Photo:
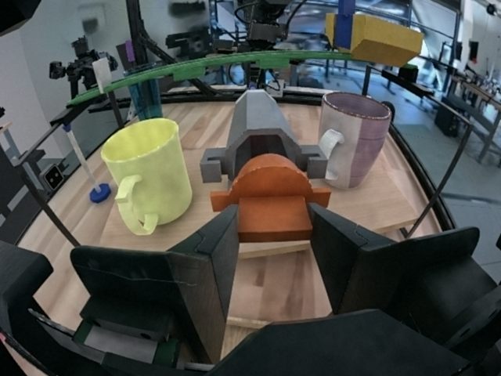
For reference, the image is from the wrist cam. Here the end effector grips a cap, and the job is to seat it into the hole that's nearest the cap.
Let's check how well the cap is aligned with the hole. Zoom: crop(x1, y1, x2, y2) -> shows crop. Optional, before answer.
crop(160, 80, 350, 270)
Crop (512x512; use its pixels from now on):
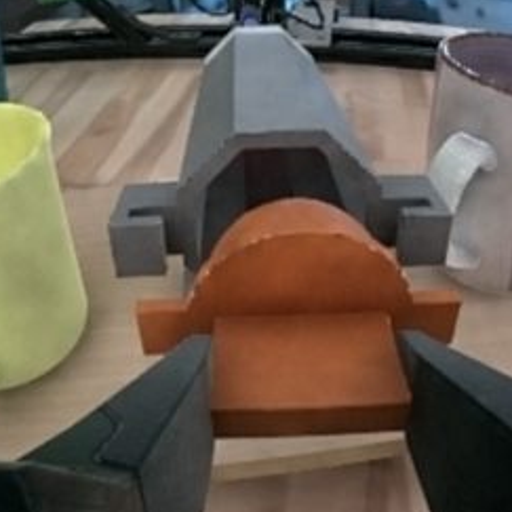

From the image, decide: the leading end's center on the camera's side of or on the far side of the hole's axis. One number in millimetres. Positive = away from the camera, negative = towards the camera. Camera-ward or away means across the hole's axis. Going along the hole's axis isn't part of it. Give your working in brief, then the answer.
Leading end at [293, 267], hole at [280, 226]
Gap along the axis ≈ 9.5 mm
Pushed straight in, it lands at [290, 246]
Its miss has a component of 20.8 px away from the camera
Scale that way ≈ 3.64 px/mm
Offset = 20.8 / 3.64 = 5.7 mm
Final answer: 5.7

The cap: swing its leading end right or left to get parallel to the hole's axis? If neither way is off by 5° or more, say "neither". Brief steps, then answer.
Leading end at [293, 267]
30 mm back along its center line: [304, 358]
If it were straight, that would be at [306, 352]
The difference has a component of 3.0 px left
At about 5.33 px/mm, that's 3.0 / 5.33 = 0.6 mm
Its back end leans asin(0.6 / 30) = 1° that way, so its leading end points right
Final answer: neither

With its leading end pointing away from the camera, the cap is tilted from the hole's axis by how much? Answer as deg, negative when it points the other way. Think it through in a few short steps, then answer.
Leading end at [293, 267]
30 mm back along its center line: [304, 358]
If it were straight, that would be at [306, 352]
The difference has a component of 5.5 px away from the camera
At about 4.02 px/mm, that's 5.5 / 4.02 = 1.4 mm
Its back end leans asin(1.4 / 30) = 3° that way, so its leading end points towards the camera
Final answer: -3

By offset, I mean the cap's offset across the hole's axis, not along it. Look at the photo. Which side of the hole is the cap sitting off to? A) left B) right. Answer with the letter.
B

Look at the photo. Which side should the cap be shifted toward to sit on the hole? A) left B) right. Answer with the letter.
A
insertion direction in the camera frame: [-0.01, -0.56, 0.83]
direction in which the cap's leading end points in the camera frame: [0.00, -0.60, 0.80]
